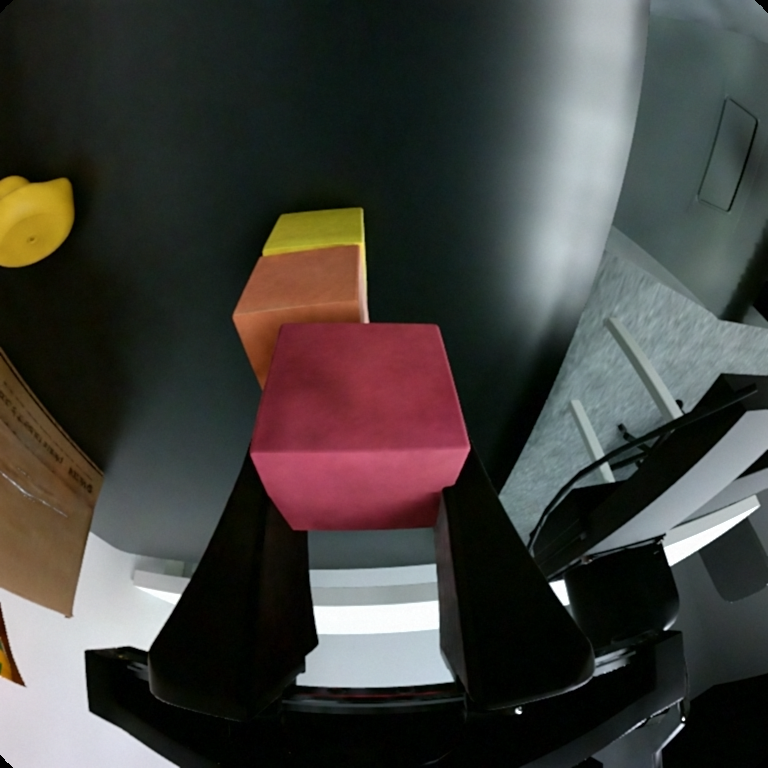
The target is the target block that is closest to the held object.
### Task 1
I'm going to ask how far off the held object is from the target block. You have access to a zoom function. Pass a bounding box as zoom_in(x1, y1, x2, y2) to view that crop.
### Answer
zoom_in(190, 160, 640, 610)
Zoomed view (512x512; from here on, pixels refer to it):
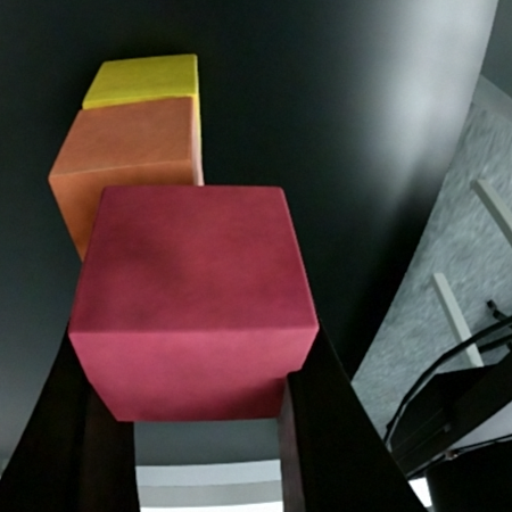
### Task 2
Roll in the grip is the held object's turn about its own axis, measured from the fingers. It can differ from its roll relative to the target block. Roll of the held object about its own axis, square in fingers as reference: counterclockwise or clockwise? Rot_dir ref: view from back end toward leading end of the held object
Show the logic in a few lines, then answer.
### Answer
Across its leading end, its midline runs from [112, 244] to [271, 245]
Square in the fingers, that would run from [114, 251] to [272, 239]
So it's rolled about 7° clockwise
So: clockwise
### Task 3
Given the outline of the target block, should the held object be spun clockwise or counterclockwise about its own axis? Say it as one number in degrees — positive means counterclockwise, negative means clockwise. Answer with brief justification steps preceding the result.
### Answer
Across its leading end, its midline runs from [112, 244] to [271, 245]
Matched to the target block, that would run from [114, 251] to [272, 238]
So it's rolled about 7° clockwise
So: +7
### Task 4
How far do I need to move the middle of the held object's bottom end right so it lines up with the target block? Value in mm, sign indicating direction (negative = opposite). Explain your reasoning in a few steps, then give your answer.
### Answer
Leading end at [191, 245], target block at [131, 225]
Gap along the axis ≈ 11.1 mm
Pushed straight on, it lands at [191, 213]
Its miss has a component of 59.3 px right
Scale that way ≈ 4.02 px/mm
Offset = 59.3 / 4.02 = 14.8 mm
So: -14.8
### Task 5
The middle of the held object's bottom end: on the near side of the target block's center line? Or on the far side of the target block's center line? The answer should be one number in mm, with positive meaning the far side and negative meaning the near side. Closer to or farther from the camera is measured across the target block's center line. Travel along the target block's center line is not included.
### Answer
-5.5
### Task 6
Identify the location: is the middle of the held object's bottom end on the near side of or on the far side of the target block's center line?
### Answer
near side
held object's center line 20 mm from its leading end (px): [191, 318]
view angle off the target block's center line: 43°
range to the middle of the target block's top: 10.6 cm
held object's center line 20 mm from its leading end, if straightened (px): [192, 318]
